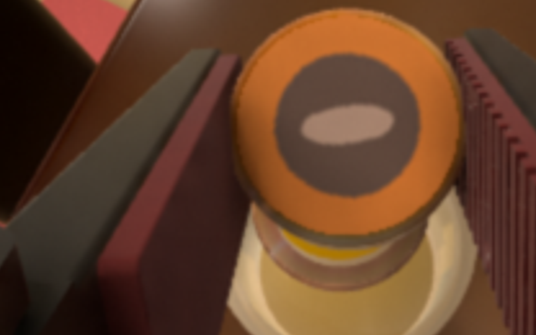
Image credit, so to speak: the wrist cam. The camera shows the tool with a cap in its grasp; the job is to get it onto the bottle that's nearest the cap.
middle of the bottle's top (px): [340, 197]
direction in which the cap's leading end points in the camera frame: [0.00, 0.09, 1.00]
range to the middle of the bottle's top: 15.3 cm
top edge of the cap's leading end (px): [349, 33]
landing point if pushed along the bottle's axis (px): [350, 185]

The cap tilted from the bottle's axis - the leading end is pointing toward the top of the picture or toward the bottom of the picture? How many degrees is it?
5 deg up

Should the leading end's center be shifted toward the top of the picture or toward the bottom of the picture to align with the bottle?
down

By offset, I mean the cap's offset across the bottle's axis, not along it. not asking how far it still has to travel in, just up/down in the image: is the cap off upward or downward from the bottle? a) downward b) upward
b
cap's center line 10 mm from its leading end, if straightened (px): [349, 122]
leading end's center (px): [349, 141]

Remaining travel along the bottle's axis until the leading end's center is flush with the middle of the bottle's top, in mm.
Can't tell exactly from nearly end-on: roughly 27 to 43 mm. A side view would settle it.
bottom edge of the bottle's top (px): [340, 285]
